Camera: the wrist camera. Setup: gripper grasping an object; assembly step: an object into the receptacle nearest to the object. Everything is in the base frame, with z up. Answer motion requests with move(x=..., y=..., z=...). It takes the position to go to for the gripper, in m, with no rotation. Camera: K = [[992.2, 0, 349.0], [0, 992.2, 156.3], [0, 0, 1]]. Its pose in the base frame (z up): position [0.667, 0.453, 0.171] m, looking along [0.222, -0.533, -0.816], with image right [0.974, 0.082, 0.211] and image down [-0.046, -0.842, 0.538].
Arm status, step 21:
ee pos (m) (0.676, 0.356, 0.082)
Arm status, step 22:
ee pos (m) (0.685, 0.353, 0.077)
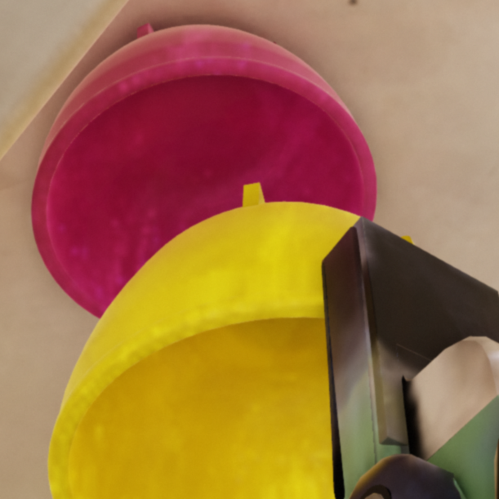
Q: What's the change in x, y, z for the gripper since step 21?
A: (0.009, -0.003, -0.005)
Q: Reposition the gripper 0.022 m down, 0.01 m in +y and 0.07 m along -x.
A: move(x=0.615, y=0.363, z=0.055)
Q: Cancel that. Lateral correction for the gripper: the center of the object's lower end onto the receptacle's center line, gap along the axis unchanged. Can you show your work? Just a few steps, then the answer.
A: Now at (0.685, 0.353, 0.077)
Move by (-0.009, -0.001, 0.000)
x: 0.685 - 0.009 = 0.676
y: 0.353 - 0.001 = 0.352
z: 0.077 + 0.000 = 0.077
So: move(x=0.676, y=0.352, z=0.077)
